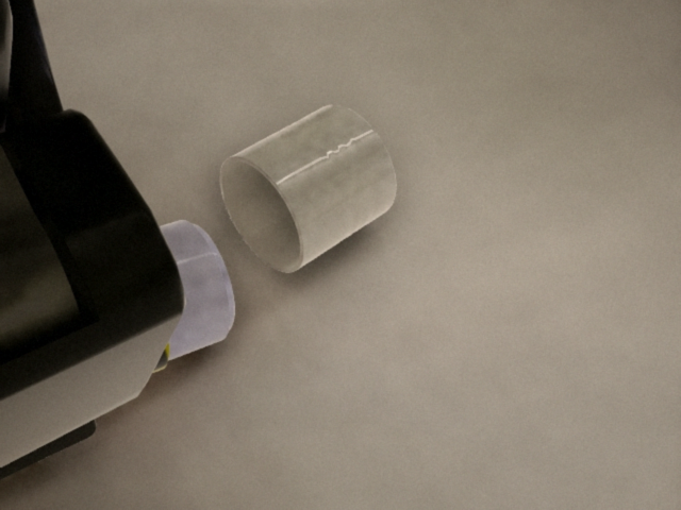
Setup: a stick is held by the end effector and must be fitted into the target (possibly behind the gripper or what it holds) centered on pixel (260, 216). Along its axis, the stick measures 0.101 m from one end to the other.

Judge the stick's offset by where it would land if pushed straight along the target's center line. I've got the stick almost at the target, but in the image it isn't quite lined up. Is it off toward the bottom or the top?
bottom
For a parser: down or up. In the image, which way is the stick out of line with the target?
down
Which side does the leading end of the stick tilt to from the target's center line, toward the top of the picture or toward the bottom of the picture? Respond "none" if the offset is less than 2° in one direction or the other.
Down
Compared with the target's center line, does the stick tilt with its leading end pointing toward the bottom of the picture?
Yes
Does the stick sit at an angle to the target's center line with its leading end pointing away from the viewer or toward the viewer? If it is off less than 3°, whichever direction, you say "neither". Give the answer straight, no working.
neither
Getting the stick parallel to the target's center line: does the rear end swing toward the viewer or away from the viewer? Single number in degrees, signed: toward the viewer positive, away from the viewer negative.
1.3
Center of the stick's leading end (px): (209, 277)
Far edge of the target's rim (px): (238, 229)
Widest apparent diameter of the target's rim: 121 px
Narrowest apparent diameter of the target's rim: 53 px
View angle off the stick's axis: 70.1°
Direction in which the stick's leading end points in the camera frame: [0.83, -0.30, 0.47]
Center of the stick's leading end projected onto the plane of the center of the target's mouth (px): (274, 237)
